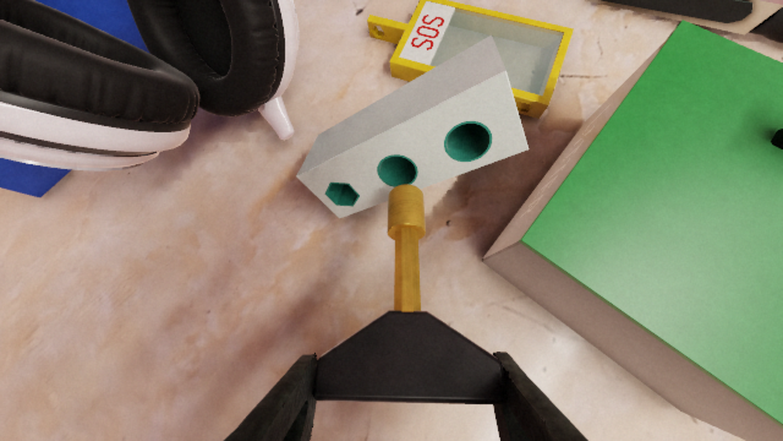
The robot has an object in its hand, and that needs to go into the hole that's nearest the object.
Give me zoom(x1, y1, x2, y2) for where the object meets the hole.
zoom(320, 150, 530, 360)
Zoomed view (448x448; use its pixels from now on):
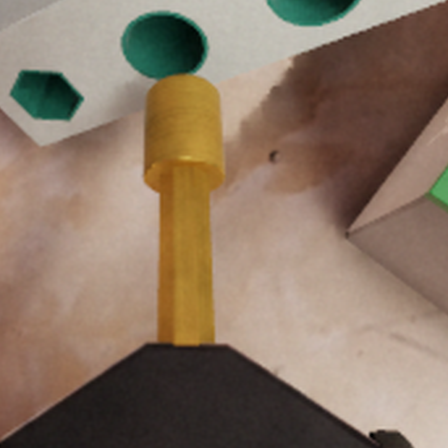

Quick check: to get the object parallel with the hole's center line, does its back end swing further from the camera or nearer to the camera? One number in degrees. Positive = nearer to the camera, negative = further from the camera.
10

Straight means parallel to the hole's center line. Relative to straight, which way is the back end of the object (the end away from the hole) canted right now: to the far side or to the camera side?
Far side

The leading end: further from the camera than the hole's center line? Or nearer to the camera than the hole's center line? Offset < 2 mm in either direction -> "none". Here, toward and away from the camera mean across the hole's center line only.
none

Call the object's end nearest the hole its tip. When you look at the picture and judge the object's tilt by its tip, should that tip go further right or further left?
The tip should go further right.

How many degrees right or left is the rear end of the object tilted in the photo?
6° right.

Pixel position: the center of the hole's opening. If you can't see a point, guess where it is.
(164, 47)

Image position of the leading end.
(182, 93)

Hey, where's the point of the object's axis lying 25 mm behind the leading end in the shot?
(184, 192)

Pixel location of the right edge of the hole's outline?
(203, 53)

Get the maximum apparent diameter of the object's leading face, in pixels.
73

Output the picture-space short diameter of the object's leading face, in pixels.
43

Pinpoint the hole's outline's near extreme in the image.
(168, 15)

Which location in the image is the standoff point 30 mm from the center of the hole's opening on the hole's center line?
(150, 138)

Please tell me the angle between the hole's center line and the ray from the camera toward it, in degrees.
39

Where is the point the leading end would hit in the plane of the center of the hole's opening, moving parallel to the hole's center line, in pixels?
(187, 53)

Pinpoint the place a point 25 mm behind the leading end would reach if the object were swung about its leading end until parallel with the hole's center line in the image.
(172, 179)

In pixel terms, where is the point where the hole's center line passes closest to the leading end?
(158, 87)
